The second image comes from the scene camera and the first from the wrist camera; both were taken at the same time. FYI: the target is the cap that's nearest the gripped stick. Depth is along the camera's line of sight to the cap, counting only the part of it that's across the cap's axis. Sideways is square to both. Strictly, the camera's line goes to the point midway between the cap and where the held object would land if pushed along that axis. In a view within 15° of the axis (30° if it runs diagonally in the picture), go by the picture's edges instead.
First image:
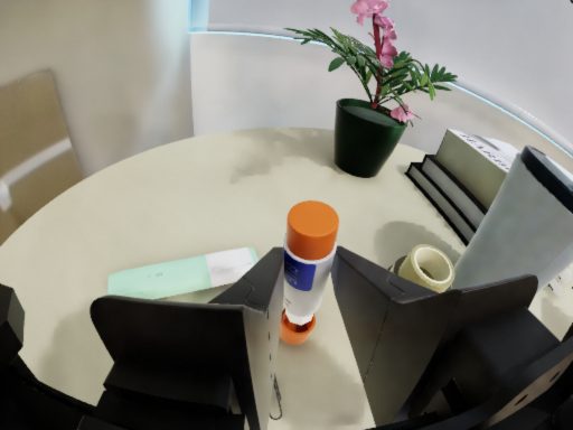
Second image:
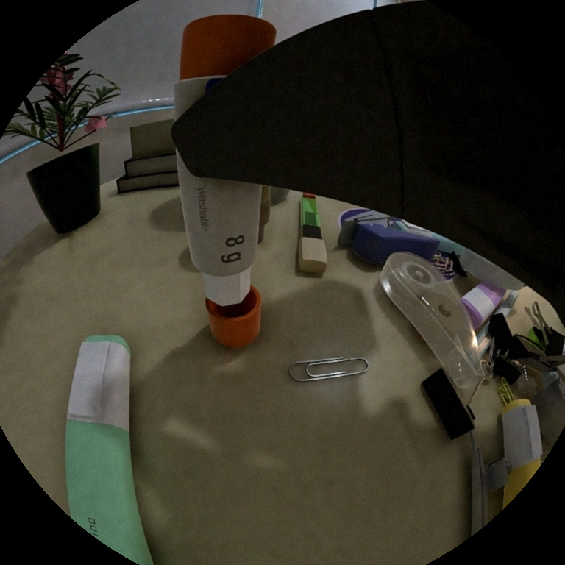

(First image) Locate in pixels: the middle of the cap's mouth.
(298, 318)

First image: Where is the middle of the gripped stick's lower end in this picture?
(299, 312)

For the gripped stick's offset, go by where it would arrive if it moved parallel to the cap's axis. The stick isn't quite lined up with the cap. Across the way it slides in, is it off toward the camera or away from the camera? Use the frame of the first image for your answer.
away

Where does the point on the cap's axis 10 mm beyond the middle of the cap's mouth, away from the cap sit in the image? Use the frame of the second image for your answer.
(231, 279)

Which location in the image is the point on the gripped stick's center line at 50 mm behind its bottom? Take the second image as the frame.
(221, 142)

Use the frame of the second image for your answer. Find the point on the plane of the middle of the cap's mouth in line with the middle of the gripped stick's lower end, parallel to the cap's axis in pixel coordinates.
(228, 298)

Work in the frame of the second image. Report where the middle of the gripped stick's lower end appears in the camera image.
(227, 287)

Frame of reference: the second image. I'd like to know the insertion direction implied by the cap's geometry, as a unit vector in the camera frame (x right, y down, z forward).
[-0.10, 0.74, 0.66]

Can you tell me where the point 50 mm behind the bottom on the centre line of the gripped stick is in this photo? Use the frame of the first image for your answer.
(307, 263)

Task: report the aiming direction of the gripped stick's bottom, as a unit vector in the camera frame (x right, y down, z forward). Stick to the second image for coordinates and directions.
[-0.13, 0.66, 0.74]

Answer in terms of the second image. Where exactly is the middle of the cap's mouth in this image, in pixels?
(232, 299)

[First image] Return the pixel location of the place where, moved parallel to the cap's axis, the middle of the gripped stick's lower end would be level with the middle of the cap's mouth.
(298, 316)

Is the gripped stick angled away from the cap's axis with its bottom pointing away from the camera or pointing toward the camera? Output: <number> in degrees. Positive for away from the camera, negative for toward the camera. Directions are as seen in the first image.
4.2

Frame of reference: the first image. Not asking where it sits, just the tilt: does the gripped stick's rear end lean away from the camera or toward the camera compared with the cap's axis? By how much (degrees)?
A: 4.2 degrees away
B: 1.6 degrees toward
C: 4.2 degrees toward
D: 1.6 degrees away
C

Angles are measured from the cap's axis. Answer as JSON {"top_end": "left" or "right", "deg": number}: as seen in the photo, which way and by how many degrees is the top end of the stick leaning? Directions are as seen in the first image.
{"top_end": "left", "deg": 5.0}

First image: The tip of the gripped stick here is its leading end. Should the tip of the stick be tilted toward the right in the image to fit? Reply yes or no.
no
